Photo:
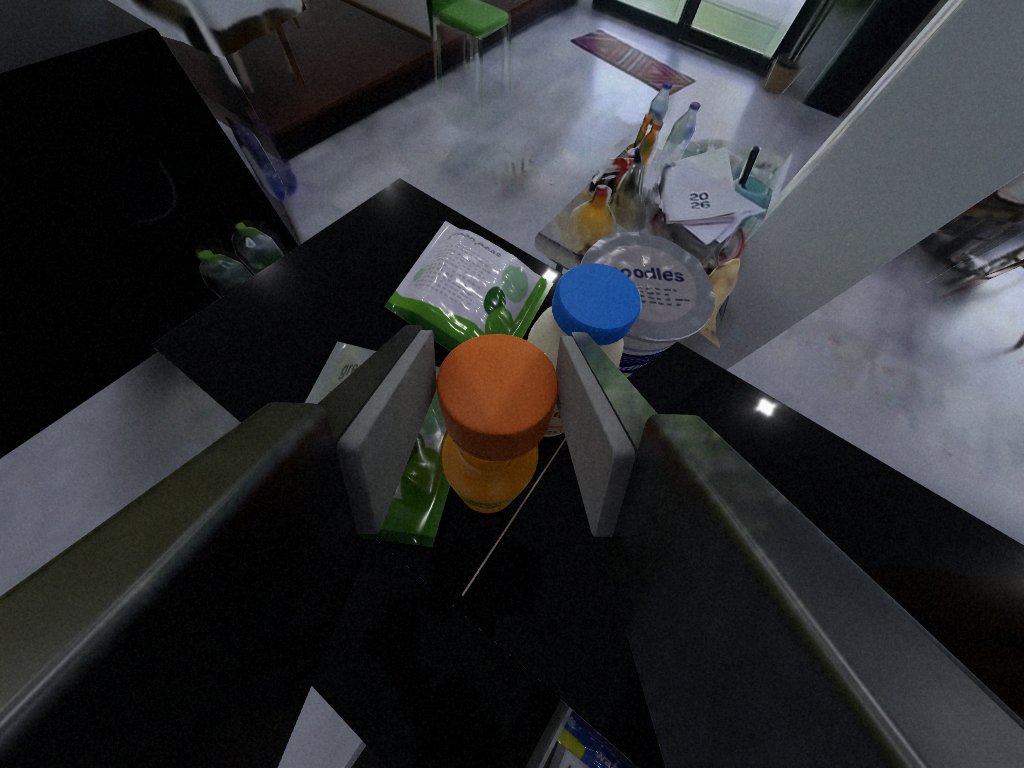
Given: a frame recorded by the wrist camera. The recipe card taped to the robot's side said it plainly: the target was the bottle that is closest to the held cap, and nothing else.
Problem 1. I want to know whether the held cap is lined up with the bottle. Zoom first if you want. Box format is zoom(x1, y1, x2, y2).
zoom(380, 290, 590, 500)
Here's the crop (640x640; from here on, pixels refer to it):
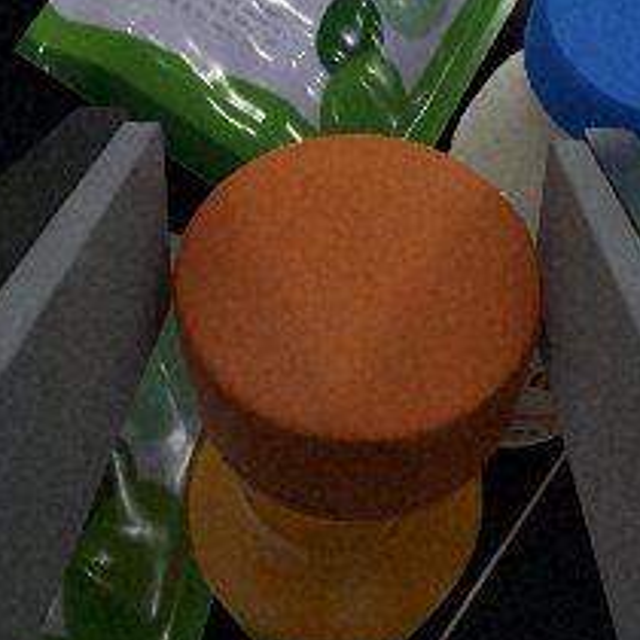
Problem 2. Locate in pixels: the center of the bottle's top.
(338, 422)
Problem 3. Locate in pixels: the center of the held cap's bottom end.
(357, 366)
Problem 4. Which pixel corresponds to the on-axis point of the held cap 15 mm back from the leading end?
(360, 286)
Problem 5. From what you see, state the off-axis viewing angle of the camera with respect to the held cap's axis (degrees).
28°
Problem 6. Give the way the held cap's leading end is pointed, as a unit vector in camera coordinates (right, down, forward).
[-0.06, 0.53, 0.84]
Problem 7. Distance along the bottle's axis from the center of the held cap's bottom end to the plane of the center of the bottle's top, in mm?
26.7 mm
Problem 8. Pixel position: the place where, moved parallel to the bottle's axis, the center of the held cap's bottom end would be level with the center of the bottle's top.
(350, 438)
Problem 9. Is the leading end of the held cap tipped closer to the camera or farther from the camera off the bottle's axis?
closer
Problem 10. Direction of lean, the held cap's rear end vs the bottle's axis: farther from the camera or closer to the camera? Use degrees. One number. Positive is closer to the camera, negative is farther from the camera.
-8
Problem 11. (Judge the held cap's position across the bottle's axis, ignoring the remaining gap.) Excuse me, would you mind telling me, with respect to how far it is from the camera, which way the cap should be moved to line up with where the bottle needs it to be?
Farther from the camera
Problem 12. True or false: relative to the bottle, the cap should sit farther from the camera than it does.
True
